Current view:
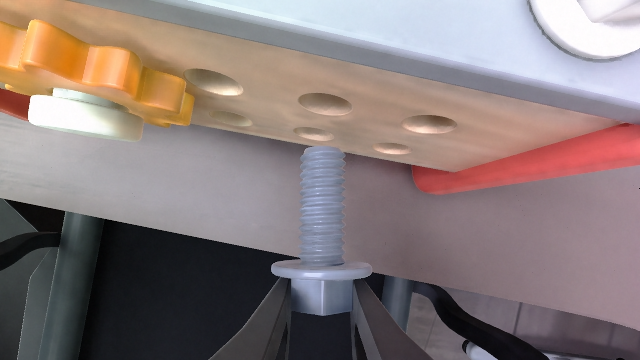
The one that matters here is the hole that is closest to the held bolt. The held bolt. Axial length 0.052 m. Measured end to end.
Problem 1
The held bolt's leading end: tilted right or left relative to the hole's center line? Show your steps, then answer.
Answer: Leading end at (324, 150)
50 mm back along its center line: (322, 300)
If it were straight, that would be at (301, 298)
The difference has a component of 21.5 px right
At about 3.07 px/mm, that's 21.5 / 3.07 = 7.0 mm
Its rear end leans asin(7.0 / 50) = 8° that way, so its leading end points left
So: Left
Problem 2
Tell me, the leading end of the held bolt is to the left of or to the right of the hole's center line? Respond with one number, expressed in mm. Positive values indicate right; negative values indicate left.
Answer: 2.2
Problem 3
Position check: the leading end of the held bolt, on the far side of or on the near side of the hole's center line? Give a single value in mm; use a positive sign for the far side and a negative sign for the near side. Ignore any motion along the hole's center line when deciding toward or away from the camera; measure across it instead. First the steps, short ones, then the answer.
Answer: Leading end at (324, 150), hole at (325, 104)
Gap along the axis ≈ 11.9 mm
Pushed straight in, it lands at (329, 118)
Its miss has a component of 12.8 px to the far side
Scale that way ≈ 1.09 px/mm
Offset = 12.8 / 1.09 = 11.7 mm
So: 11.7
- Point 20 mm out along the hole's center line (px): (315, 165)
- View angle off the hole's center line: 68 degrees
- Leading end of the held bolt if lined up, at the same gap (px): (319, 140)
